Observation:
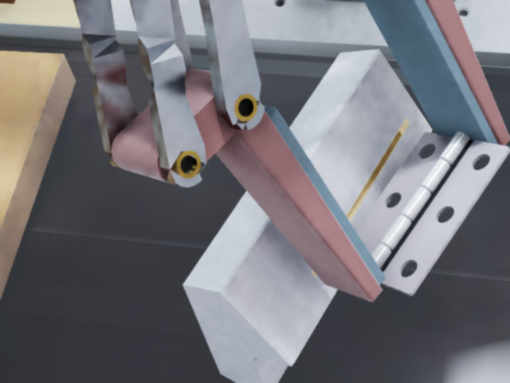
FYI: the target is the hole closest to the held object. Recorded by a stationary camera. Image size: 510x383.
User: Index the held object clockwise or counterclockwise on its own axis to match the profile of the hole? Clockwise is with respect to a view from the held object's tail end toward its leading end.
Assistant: clockwise
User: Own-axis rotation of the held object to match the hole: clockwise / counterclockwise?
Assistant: clockwise
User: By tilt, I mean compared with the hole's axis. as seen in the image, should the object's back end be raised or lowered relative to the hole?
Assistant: it should be raised.
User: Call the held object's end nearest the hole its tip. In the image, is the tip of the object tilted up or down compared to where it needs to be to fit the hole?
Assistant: up
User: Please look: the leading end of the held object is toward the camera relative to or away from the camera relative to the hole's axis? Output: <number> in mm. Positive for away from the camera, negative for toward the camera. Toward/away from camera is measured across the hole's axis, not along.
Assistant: 0.5
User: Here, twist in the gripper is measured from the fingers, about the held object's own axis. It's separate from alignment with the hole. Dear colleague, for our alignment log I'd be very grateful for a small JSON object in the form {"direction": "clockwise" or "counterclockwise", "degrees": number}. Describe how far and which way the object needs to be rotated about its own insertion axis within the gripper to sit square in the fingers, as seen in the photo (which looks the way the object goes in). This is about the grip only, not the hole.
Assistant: {"direction": "clockwise", "degrees": 9}
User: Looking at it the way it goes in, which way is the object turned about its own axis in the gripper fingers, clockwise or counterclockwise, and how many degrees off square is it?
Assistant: 9° counterclockwise
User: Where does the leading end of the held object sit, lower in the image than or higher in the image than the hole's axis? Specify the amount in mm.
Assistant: lower, 0.6 mm
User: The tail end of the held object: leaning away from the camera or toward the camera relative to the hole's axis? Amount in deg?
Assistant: toward, 8°
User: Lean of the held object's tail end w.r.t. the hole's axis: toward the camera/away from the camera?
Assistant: toward
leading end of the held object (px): (380, 197)
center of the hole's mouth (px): (362, 194)
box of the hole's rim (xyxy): [320, 130, 402, 263]
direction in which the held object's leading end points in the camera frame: [-0.54, -0.17, 0.82]
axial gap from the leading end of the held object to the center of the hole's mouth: 6.5 mm
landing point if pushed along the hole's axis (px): (363, 196)
